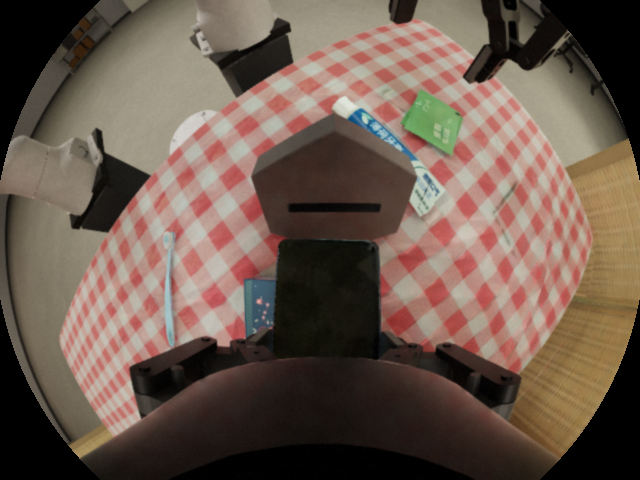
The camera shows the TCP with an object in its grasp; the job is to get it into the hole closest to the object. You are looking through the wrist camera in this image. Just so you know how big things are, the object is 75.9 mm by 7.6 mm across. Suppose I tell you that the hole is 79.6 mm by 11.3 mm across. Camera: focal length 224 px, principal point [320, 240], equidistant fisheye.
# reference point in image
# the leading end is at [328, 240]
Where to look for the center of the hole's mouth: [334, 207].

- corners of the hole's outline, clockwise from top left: [286, 203], [381, 203], [379, 212], [288, 212]
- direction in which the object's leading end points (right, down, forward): [0.03, -0.93, 0.37]
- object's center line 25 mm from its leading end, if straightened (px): [328, 269]
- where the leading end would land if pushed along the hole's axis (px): [328, 207]
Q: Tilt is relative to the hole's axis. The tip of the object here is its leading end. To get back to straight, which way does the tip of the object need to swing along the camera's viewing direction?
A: Away from the camera
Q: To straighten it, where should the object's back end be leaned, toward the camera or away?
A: It should be leaned toward the camera.
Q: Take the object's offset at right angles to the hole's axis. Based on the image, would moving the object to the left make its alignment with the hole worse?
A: Yes
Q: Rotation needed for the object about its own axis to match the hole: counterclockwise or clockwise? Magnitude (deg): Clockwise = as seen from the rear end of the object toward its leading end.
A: 1° counterclockwise
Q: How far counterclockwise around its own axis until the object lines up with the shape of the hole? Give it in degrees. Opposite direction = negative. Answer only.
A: 1
